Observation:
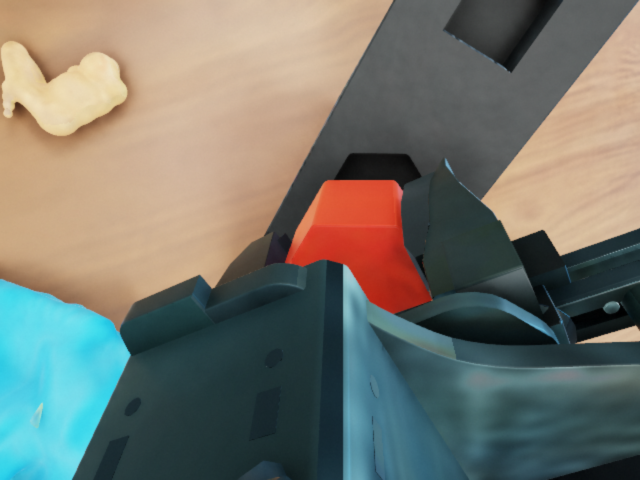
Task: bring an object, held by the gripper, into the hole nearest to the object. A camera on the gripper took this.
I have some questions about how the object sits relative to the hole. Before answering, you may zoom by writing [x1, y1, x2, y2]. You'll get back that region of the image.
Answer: [210, 30, 490, 310]
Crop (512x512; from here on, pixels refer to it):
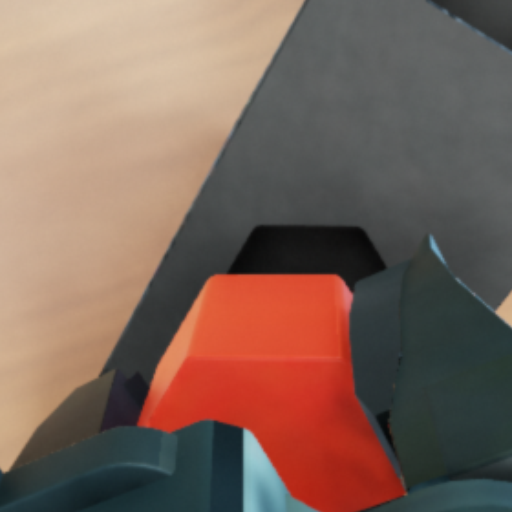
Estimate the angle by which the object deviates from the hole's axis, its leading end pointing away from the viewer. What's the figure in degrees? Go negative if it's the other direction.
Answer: 0.0
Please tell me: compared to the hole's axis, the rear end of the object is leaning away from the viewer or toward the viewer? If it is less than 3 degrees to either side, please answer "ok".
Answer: ok
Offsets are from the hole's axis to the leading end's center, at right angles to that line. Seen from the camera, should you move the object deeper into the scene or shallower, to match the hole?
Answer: Deeper
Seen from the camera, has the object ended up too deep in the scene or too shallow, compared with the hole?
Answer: Too shallow
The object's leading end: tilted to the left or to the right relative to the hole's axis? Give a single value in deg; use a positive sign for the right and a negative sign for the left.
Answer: -3.7
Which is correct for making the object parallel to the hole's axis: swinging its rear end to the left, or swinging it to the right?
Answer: left
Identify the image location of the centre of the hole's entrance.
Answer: (308, 310)
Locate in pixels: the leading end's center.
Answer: (276, 371)
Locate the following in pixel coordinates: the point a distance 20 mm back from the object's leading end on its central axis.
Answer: (271, 443)
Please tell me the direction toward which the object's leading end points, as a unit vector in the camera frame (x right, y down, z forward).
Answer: [0.11, -0.46, 0.88]
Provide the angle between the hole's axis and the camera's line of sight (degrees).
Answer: 22.1 degrees
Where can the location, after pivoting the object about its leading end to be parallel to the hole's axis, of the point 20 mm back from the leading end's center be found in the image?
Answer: (261, 441)
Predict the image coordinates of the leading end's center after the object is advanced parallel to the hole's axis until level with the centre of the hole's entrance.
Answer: (294, 293)
